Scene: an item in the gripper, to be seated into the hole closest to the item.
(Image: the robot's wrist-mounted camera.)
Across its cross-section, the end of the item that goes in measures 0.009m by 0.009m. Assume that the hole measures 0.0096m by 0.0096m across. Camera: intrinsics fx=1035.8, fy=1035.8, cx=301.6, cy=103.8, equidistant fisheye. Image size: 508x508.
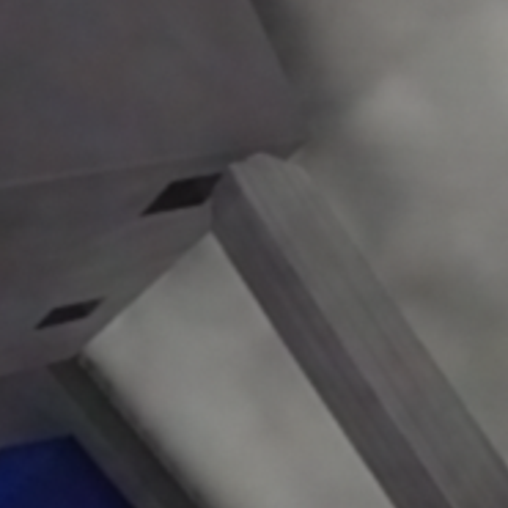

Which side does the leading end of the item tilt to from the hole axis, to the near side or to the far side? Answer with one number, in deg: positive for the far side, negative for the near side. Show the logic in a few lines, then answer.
If it were straight, the item would be seen about 72° from end-on
It's seen about 75° from end-on
Its tail end leans 75 - 72 = 3° to the far side, so its leading end points to the near side
Answer: -3

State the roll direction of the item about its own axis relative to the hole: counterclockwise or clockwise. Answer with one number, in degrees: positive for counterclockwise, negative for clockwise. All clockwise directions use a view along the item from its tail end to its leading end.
4

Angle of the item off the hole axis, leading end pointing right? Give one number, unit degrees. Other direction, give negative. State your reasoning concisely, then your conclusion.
Leading end at [236, 169]
30 mm back along its center line: [389, 397]
If it were straight, that would be at [347, 420]
The difference has a component of 48.5 px right
At about 9.53 px/mm, that's 48.5 / 9.53 = 5.1 mm
Its tail end leans asin(5.1 / 30) = 10° that way, so its leading end points left
Answer: -10

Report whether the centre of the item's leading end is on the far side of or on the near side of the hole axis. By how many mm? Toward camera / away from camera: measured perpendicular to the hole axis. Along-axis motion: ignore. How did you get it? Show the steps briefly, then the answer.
Leading end at [236, 169], hole at [188, 193]
Gap along the axis ≈ 2.9 mm
Pushed straight in, it lands at [226, 146]
Its miss has a component of 28.0 px to the near side
Scale that way ≈ 2.68 px/mm
Offset = 28.0 / 2.68 = 10.4 mm
Answer: 10.4 mm to the near side

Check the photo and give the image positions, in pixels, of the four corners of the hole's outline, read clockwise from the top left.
[172, 181], [238, 169], [202, 204], [138, 216]
